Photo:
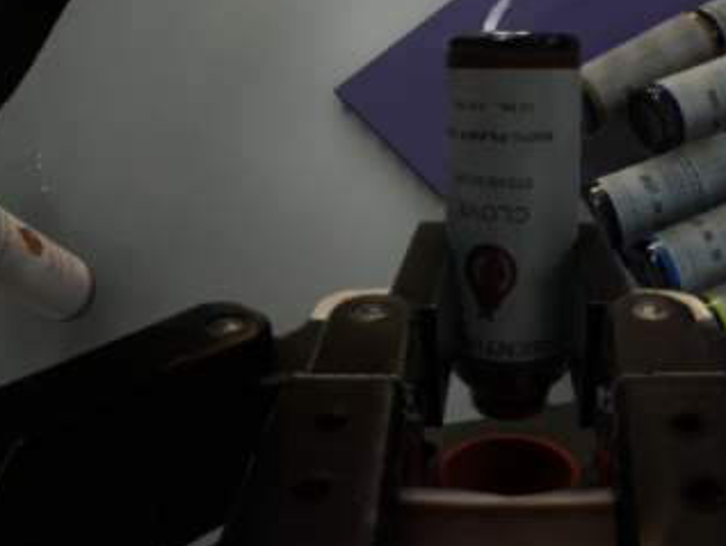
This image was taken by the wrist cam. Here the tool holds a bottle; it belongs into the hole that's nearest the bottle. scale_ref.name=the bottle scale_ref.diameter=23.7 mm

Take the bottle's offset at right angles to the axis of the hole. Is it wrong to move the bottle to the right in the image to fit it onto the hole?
No
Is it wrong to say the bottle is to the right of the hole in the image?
Yes
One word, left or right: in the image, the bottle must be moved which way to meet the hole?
right
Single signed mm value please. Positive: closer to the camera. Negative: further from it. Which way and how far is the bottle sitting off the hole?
-7.4
